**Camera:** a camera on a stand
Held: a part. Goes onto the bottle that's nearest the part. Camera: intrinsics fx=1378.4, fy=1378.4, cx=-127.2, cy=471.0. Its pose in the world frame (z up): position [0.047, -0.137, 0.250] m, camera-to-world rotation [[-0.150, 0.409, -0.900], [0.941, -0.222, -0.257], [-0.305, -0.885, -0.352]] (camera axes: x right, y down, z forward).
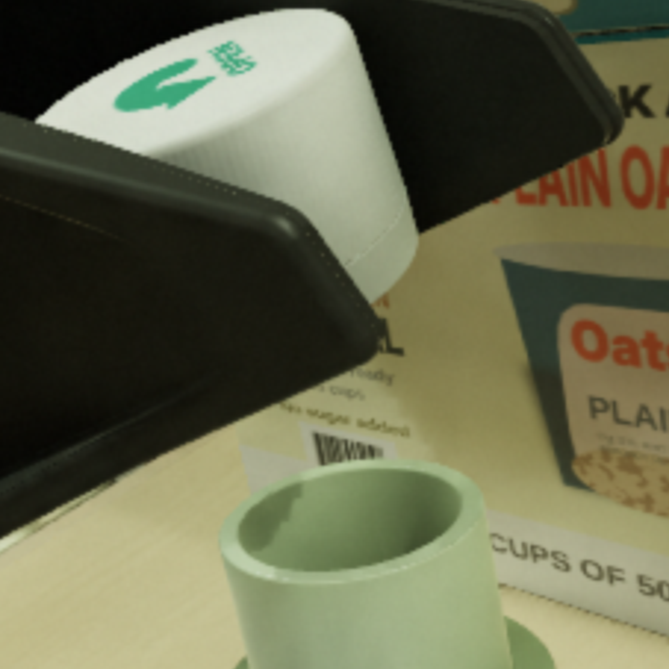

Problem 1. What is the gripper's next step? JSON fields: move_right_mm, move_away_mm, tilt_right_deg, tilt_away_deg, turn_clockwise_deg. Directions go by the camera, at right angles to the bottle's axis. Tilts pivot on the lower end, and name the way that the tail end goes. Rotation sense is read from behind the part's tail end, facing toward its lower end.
{"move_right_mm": 4.5, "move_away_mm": -0.3, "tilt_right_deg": 5, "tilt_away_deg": 7, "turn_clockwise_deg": 0}

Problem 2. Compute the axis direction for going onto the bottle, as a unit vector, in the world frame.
[0.00, 0.00, -1.00]

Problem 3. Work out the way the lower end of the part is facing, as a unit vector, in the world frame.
[-0.12, 0.10, -0.99]
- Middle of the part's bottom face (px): [245, 285]
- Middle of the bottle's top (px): [345, 515]
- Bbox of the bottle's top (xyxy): [218, 456, 483, 581]
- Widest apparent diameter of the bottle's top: 267 px
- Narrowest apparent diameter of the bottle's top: 117 px
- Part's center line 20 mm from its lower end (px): [177, 88]
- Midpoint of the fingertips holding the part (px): [471, 158]
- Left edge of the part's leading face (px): [87, 337]
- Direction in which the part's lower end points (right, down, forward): [0.41, 0.80, 0.43]
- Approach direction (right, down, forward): [0.30, 0.89, 0.35]
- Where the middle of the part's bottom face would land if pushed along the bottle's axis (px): [298, 522]
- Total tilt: 9°
